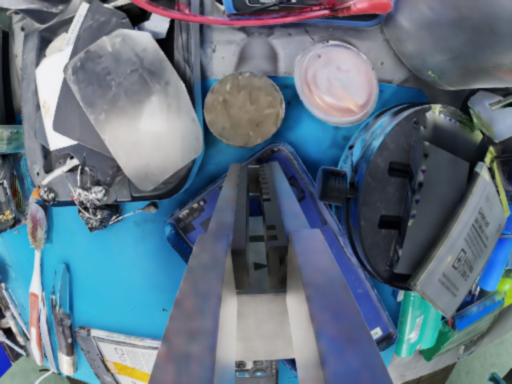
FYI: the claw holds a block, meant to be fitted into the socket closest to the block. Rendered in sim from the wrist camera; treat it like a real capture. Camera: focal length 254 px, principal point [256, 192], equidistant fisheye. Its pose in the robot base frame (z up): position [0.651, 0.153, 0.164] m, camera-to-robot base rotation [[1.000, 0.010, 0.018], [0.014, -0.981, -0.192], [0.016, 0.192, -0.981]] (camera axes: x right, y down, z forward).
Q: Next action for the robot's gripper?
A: Twist the block 6° clockwise, as seen from its tail end. Then push it straight in.
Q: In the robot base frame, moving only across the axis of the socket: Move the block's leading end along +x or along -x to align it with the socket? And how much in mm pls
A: +x, 0.2 mm
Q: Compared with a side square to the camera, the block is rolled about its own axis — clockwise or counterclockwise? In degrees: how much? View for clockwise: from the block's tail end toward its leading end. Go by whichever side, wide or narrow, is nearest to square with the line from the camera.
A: Unclear from this view: somewhere between 17° clockwise and 13° counterclockwise. I'd look again from closer, or from another side.
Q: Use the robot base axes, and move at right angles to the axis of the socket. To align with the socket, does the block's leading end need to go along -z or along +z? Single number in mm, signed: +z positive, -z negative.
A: 0.8
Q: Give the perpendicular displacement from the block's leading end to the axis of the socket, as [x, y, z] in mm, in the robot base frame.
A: [0.2, 0.0, 0.8]
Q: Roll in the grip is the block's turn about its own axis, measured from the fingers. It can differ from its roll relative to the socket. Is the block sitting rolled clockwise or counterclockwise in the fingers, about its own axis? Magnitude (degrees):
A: Can't tell exactly from this view: probably between 5° clockwise and 24° counterclockwise. I'd look again from closer, or from another side.
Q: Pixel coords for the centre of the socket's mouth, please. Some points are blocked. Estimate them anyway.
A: [257, 238]
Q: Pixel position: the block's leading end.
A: [255, 197]
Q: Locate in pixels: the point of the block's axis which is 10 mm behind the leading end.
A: [255, 172]
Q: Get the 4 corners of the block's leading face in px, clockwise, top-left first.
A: [247, 197], [263, 196], [264, 197], [248, 198]
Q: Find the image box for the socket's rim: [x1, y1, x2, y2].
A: [245, 234, 271, 242]
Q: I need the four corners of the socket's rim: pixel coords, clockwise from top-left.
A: [245, 235], [269, 234], [271, 241], [245, 242]
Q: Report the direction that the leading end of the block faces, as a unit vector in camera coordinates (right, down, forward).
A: [0.04, 0.98, 0.18]
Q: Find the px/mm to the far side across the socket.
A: 0.9
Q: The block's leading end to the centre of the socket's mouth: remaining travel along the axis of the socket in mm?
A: 17.3 mm
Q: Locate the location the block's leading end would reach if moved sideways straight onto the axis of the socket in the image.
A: [256, 197]
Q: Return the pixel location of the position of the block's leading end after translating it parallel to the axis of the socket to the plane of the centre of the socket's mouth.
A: [257, 237]
